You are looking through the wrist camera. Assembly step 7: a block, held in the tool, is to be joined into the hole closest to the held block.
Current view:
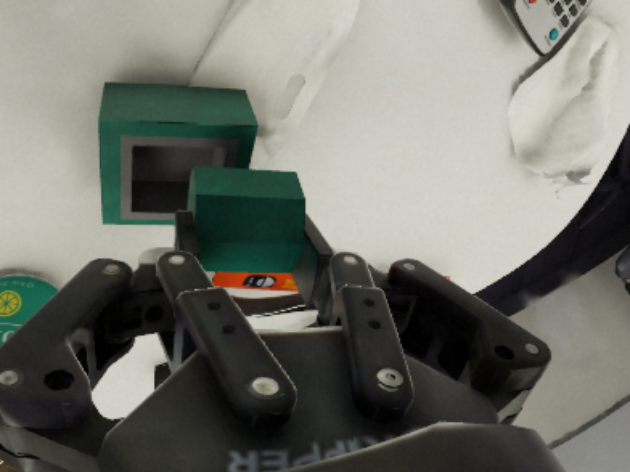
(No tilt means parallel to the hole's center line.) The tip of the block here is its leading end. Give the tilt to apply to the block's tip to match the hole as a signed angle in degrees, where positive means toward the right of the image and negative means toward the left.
-3°
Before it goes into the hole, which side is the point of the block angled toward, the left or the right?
It's angled toward the right.
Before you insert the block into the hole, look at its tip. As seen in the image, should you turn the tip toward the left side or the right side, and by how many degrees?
The left side, 3 degrees
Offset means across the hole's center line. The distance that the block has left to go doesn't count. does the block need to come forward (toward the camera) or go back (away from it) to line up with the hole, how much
back, 2.4 mm
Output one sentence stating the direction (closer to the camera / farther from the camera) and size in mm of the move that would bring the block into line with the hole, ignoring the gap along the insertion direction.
Move it 2.4 mm farther from the camera.
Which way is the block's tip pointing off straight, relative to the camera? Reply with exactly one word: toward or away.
away
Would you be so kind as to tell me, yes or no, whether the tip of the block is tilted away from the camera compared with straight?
Yes
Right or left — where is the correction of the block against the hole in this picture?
Left
